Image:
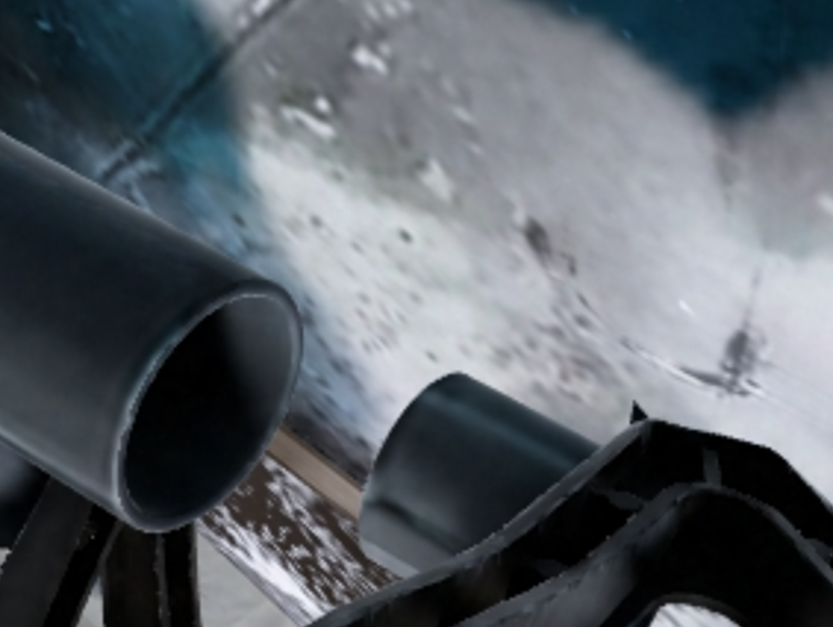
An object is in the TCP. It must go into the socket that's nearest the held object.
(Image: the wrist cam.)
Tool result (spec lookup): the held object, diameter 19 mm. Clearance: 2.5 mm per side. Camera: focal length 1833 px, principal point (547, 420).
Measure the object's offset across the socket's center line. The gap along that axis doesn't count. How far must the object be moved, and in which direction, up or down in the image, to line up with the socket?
5.1 mm down
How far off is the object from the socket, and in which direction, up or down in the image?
5.1 mm up
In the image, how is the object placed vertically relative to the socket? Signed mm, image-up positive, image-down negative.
+5.1 mm
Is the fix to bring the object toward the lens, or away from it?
Away from the lens, 4.9 mm.
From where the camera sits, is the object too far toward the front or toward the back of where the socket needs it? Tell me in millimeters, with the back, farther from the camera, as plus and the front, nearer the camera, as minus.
-4.9 mm
